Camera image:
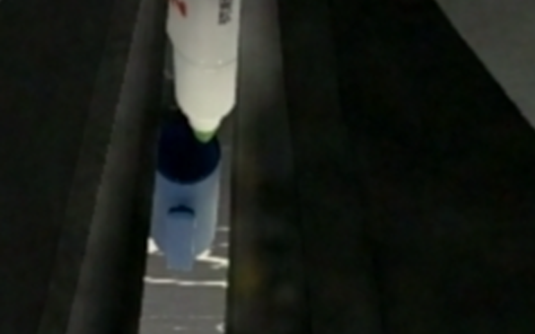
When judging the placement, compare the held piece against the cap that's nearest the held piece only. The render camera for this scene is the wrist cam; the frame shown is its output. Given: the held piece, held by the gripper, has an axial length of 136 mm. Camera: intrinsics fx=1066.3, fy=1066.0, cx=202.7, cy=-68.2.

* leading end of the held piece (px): (203, 137)
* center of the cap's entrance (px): (186, 151)
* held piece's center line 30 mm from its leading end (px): (208, 50)
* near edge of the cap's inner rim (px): (184, 180)
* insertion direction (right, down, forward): [-0.03, 0.54, 0.84]
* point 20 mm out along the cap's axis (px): (188, 99)
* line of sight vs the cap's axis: 21 degrees
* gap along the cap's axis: 0.0108 m
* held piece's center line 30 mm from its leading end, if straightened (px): (211, 44)
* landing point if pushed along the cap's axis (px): (201, 163)
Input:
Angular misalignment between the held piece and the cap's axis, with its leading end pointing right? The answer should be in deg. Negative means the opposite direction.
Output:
0
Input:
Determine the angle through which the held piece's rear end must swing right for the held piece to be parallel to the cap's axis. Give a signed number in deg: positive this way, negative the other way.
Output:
0
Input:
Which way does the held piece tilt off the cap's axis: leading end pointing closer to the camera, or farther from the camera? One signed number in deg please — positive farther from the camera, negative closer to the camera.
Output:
1
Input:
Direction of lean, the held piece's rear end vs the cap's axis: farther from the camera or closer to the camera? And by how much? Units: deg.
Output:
closer, 1 degree
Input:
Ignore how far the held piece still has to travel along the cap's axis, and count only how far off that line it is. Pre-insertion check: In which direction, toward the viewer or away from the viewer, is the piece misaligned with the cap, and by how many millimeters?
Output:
Toward the viewer, 1.8 mm
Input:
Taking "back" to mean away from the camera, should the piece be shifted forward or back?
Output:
back
